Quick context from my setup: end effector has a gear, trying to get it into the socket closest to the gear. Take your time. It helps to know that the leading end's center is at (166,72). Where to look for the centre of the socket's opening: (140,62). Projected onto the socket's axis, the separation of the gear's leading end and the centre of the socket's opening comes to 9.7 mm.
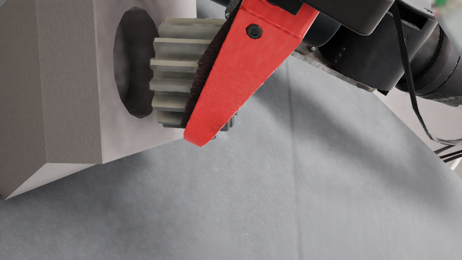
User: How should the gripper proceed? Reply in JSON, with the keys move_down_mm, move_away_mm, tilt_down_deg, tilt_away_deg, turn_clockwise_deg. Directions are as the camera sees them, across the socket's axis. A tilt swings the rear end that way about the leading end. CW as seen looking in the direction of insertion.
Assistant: {"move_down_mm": -4.0, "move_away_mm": -3.0, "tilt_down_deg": -4, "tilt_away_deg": -7, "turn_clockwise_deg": 0}
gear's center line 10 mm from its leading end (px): (191,73)
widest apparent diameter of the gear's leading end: 110 px
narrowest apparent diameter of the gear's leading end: 33 px
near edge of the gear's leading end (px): (148,74)
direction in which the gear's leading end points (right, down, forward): [-0.98, -0.06, 0.21]
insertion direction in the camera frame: [-0.95, 0.00, 0.33]
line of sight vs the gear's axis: 72 degrees
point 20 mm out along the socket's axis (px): (187,61)
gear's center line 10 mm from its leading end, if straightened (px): (190,71)
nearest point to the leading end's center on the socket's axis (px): (163,62)
